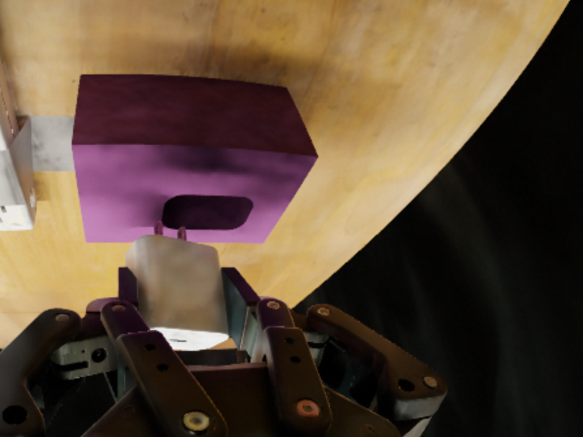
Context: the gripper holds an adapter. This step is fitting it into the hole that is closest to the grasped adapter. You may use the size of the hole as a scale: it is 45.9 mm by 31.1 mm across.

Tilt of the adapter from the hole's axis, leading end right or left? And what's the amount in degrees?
0°
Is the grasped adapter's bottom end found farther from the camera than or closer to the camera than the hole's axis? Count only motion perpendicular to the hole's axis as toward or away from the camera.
Closer
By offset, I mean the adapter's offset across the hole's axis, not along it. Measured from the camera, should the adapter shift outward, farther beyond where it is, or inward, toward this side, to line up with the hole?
Outward
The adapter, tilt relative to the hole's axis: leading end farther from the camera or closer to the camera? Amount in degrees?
Farther, 1°
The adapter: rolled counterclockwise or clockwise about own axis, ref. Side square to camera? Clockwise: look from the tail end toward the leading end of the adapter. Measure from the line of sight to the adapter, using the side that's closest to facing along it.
Clockwise
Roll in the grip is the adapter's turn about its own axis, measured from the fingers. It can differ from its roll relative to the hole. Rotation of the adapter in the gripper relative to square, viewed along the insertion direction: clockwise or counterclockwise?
Clockwise
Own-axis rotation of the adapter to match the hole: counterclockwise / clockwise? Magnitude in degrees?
Counterclockwise, 20°
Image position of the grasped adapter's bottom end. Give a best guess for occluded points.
(169, 225)
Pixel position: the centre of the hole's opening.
(207, 213)
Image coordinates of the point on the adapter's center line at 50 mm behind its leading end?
(176, 323)
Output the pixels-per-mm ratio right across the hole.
1.9
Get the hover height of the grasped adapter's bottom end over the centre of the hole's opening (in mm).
8.2 mm
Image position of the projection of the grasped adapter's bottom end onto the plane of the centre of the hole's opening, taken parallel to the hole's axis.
(168, 211)
